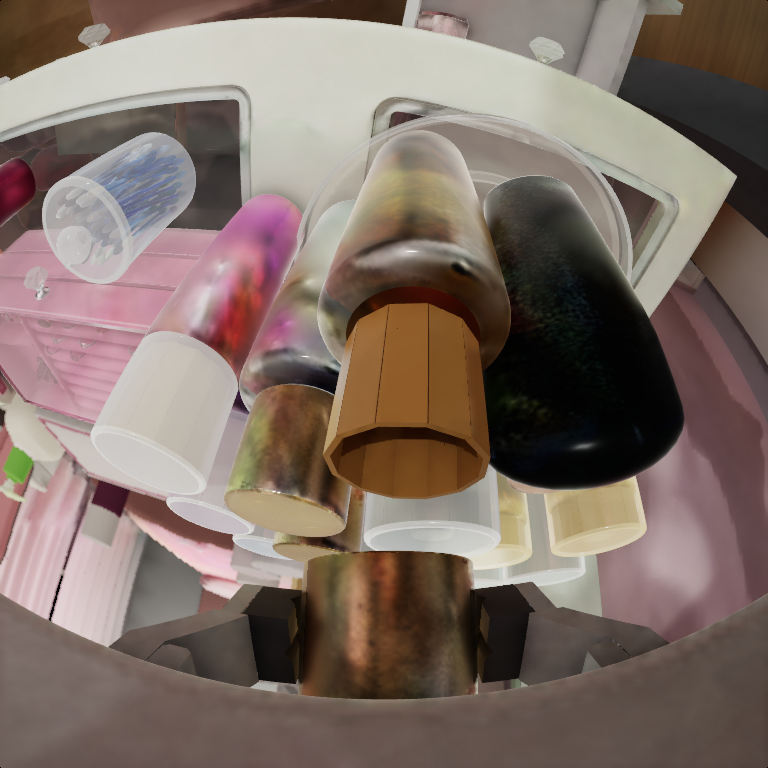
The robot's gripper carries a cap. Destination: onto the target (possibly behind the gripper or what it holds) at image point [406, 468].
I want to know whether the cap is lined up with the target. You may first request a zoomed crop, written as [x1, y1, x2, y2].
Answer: [180, 338, 610, 768]
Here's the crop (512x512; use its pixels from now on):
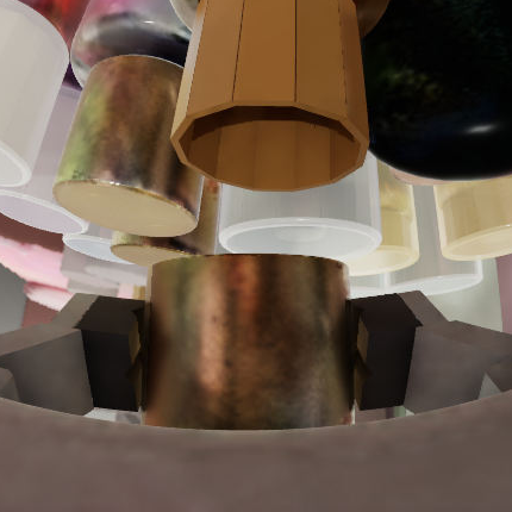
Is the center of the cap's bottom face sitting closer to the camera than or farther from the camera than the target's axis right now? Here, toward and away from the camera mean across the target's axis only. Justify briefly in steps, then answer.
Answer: Leading end at (248, 274), target at (269, 155)
Gap along the axis ≈ 16.5 mm
Pushed straight on, it lands at (253, 200)
Its miss has a component of 44.9 px farther from the camera
Scale that way ≈ 2.05 px/mm
Offset = 44.9 / 2.05 = 21.9 mm
So: Farther
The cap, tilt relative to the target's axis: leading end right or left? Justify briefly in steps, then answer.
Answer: Leading end at (248, 274)
30 mm back along its center line: (248, 419)
If it were straight, that would be at (236, 419)
The difference has a component of 12.0 px right
At about 5.44 px/mm, that's 12.0 / 5.44 = 2.2 mm
Its rear end leans asin(2.2 / 30) = 4° that way, so its leading end points left
So: Left
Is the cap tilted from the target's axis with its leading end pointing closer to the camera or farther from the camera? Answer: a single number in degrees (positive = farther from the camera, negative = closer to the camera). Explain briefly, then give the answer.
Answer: Leading end at (248, 274)
30 mm back along its center line: (248, 419)
If it were straight, that would be at (236, 419)
The difference has a component of 0.4 px farther from the camera
At about 0.61 px/mm, that's 0.4 / 0.61 = 0.7 mm
Its rear end leans asin(0.7 / 30) = 1° that way, so its leading end points closer to the camera
So: -1
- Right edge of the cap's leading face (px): (347, 270)
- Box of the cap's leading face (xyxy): [147, 252, 348, 288]
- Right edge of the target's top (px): (368, 158)
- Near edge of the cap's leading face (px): (248, 252)
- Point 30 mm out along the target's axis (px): (259, 332)
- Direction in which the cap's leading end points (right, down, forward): [0.00, -0.78, 0.62]
